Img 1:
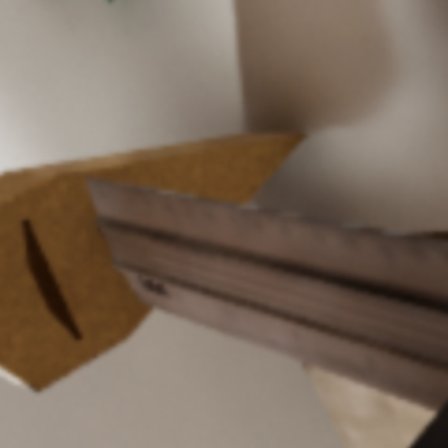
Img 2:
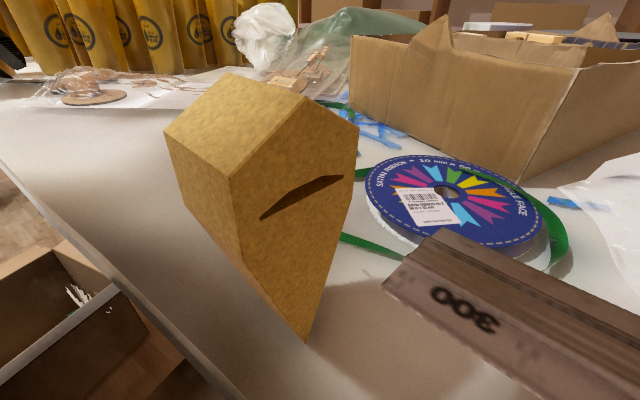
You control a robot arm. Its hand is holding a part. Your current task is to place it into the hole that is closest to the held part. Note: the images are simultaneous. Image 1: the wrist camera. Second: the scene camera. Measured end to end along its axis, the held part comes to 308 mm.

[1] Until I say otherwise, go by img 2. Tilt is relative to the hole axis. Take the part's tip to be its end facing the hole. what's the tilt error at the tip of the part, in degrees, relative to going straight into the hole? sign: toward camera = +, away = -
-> -2.6°

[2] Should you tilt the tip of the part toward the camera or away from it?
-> toward

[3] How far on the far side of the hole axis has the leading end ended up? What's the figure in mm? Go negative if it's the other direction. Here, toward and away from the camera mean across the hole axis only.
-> 12.5

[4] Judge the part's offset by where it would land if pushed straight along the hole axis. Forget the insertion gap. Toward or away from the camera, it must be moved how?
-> Toward the camera

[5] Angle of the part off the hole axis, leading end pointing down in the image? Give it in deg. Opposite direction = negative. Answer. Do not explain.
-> 1.7

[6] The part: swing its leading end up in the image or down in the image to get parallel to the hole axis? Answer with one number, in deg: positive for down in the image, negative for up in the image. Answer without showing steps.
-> -1.7
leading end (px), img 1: x=109, y=242
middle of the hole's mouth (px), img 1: x=46, y=283
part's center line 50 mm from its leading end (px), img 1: x=202, y=268
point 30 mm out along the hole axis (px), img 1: x=94, y=295
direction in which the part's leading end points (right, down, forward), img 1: [-0.36, 0.03, 0.93]
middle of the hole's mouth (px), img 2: x=306, y=190
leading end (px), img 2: x=415, y=250
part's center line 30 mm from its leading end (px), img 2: x=550, y=323
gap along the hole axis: 31.8 mm
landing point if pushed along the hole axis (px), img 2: x=328, y=200
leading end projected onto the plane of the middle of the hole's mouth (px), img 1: x=58, y=233

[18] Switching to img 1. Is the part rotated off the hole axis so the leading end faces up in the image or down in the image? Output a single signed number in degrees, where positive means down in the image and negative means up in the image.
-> -2.4

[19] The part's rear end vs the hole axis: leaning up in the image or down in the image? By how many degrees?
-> down, 2.4°
